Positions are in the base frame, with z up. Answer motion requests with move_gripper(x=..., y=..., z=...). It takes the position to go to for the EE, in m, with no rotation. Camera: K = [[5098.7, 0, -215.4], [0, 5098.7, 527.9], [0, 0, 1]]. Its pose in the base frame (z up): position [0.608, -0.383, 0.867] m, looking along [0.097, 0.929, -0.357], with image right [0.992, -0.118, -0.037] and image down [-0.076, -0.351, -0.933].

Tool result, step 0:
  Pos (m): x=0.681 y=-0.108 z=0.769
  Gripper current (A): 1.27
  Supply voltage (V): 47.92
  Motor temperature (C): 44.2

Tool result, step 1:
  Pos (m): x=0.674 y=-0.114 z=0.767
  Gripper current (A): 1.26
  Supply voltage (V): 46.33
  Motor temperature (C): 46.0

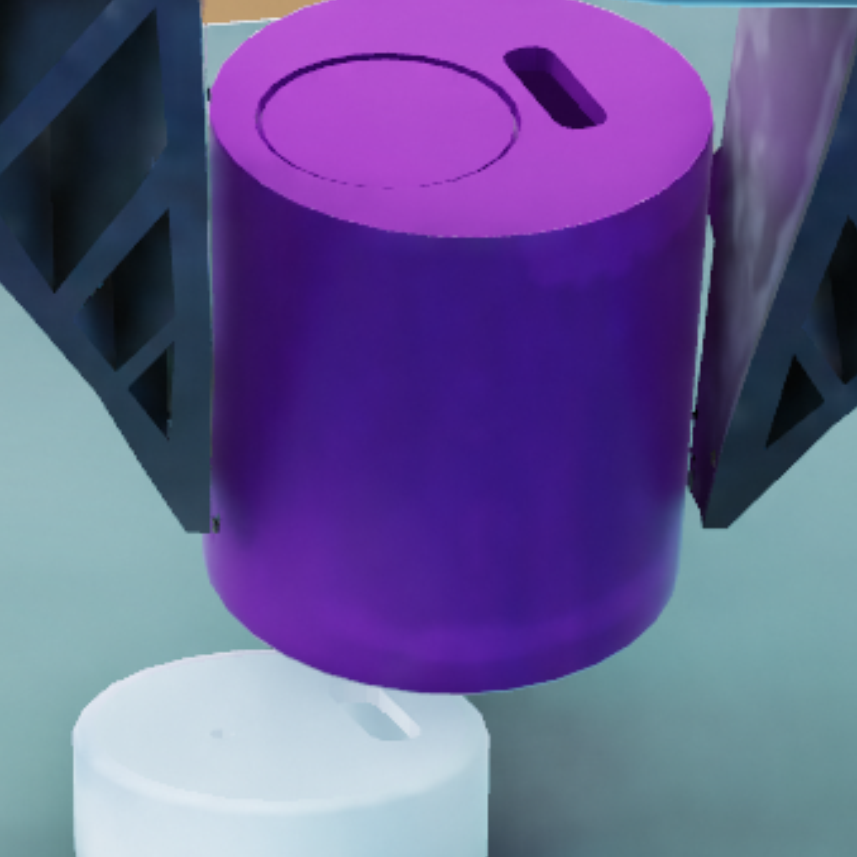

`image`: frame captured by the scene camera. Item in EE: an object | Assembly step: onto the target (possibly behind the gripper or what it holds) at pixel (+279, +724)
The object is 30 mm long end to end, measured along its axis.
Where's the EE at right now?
x=0.674 y=-0.114 z=0.767
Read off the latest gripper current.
1.26 A
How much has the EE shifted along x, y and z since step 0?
x=-0.007 y=-0.006 z=-0.002
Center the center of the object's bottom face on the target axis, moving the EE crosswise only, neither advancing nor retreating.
move_gripper(x=0.662, y=-0.127, z=0.767)
